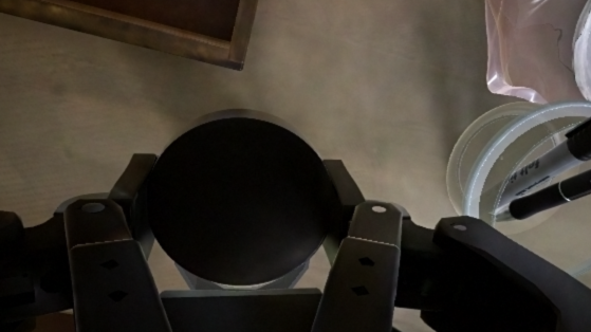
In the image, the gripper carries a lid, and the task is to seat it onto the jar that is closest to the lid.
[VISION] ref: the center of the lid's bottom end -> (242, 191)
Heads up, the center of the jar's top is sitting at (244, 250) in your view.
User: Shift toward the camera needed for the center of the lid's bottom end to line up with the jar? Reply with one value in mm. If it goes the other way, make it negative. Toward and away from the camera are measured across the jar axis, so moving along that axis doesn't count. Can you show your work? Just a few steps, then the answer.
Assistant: Leading end at (242, 191), jar at (244, 250)
Gap along the axis ≈ 8.0 mm
Pushed straight on, it lands at (242, 182)
Its miss has a component of 68.2 px toward the camera
Scale that way ≈ 2.81 px/mm
Offset = 68.2 / 2.81 = 24.3 mm
So: -24.3

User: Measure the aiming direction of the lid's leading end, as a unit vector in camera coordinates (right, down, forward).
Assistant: [-0.15, -0.32, 0.93]

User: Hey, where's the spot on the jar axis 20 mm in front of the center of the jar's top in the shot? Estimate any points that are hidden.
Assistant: (243, 282)

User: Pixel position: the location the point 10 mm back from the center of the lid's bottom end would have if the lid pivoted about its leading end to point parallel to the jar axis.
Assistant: (241, 203)
